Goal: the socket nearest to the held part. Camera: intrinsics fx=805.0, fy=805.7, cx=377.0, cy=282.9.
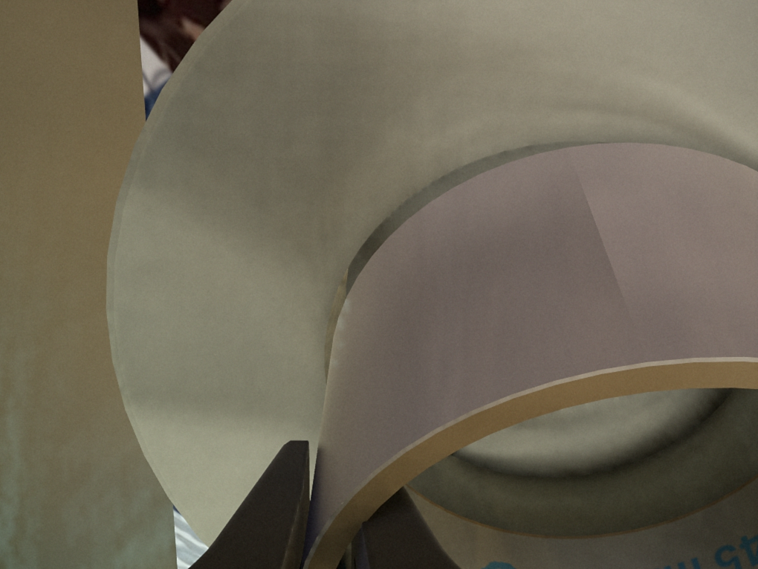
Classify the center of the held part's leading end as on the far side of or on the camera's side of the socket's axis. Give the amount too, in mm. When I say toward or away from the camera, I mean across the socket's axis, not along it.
camera's side, 4.8 mm
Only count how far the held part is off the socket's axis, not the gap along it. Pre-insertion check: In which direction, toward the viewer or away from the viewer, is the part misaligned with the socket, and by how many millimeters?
Toward the viewer, 4.8 mm
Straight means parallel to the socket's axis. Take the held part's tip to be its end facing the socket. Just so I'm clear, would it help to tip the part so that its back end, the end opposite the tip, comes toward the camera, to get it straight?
Yes
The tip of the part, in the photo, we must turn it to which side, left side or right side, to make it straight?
right
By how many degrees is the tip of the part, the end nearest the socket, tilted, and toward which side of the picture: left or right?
2° to the left
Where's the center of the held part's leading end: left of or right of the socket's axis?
right
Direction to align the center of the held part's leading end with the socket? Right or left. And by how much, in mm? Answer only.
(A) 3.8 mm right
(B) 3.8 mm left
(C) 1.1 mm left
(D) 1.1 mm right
B
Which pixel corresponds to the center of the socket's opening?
[562, 377]
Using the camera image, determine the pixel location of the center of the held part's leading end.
[586, 381]
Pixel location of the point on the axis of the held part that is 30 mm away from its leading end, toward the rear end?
[626, 532]
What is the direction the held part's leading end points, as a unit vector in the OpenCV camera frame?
[0.04, -0.56, 0.83]
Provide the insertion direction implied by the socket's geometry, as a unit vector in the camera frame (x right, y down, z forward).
[0.11, -0.42, 0.90]
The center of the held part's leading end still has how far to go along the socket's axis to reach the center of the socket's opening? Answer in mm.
9.9 mm
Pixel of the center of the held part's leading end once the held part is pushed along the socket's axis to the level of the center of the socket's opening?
[579, 350]
